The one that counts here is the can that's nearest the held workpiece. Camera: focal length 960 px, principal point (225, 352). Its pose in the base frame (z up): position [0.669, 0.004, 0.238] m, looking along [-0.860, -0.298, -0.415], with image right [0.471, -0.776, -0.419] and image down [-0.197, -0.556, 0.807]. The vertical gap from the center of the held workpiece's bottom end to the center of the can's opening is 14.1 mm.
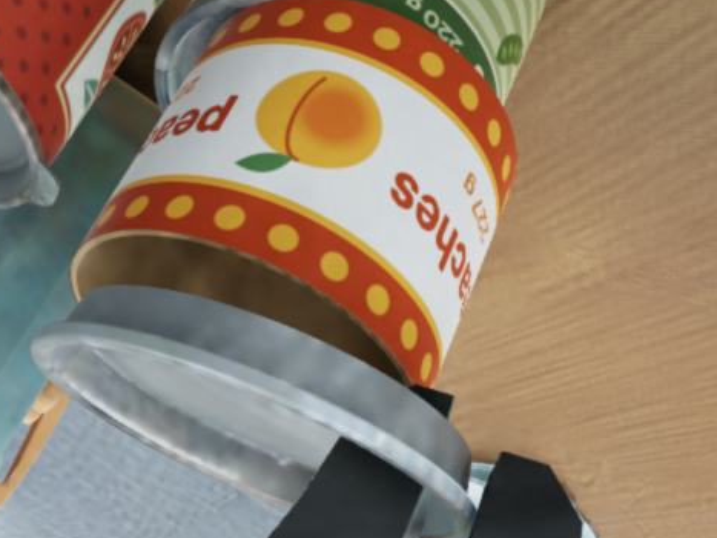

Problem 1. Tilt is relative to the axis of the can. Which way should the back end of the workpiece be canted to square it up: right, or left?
It should be canted left.
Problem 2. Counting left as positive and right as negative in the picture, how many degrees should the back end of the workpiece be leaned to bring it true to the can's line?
3°
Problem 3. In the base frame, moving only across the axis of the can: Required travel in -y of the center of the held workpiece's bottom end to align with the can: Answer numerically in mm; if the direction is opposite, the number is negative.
2.1
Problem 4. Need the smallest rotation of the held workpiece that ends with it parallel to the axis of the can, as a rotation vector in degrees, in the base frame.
[-6, 7, 0]
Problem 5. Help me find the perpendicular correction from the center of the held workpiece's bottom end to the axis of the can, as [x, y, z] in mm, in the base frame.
[-24.6, -2.1, 0.0]
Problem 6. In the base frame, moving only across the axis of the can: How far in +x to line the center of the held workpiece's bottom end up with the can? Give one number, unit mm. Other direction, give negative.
-24.6
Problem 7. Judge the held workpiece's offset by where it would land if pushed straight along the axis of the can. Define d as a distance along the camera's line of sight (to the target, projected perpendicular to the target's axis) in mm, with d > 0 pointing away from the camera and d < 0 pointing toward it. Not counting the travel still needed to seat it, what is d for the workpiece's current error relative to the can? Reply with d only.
-23.7
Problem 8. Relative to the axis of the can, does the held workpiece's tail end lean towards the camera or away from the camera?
Away
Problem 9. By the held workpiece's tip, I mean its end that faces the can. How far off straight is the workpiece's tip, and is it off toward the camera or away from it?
8°, toward the camera
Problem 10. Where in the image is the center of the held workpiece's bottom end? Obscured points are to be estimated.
(269, 392)
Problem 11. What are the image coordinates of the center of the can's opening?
(238, 354)
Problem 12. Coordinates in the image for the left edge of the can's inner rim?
(76, 273)
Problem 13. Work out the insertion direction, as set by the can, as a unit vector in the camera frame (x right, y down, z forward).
[0.42, -0.81, 0.41]
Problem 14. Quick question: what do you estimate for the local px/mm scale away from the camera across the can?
2.4
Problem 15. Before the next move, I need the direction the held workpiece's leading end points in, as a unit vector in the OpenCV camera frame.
[0.39, -0.88, 0.28]
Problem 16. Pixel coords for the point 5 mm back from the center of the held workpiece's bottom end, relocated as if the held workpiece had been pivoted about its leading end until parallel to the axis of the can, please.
(255, 421)
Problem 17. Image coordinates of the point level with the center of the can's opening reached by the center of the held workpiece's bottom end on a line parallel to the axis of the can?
(306, 315)
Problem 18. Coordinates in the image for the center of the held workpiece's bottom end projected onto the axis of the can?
(204, 422)
